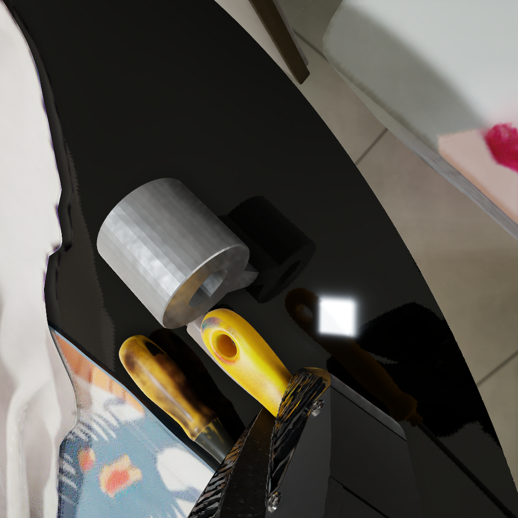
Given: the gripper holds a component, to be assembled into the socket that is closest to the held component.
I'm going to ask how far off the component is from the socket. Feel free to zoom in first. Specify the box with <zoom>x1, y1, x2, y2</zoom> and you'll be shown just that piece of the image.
<zoom>110, 250, 310, 450</zoom>
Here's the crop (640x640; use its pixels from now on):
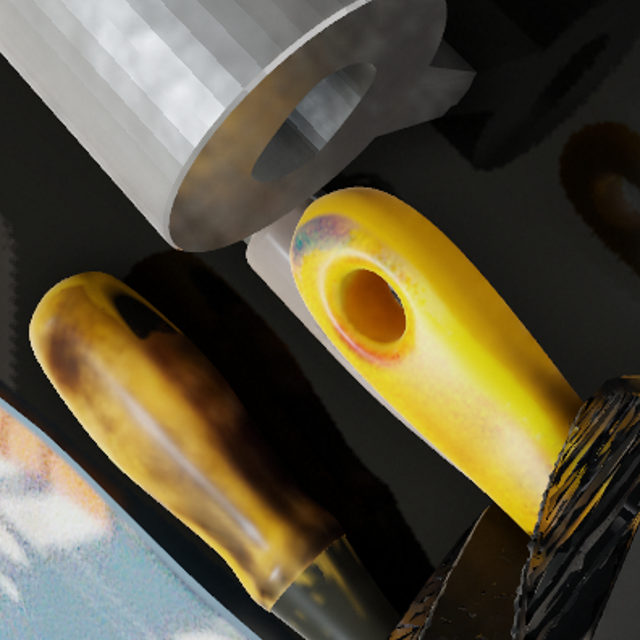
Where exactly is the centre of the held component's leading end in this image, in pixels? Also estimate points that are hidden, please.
(311, 203)
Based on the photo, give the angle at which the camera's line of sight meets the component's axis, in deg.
74°
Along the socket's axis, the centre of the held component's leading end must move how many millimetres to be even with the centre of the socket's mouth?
7 mm
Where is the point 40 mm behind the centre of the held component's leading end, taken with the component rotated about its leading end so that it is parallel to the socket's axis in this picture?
(528, 437)
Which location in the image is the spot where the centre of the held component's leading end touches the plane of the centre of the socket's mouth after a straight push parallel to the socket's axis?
(277, 166)
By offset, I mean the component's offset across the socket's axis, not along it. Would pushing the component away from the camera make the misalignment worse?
Yes
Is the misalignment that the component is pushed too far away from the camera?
Yes
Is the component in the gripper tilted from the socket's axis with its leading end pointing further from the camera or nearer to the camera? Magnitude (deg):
Nearer, 1°
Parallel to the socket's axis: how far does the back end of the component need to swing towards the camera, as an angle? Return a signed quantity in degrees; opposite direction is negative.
1
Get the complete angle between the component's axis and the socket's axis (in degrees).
1°
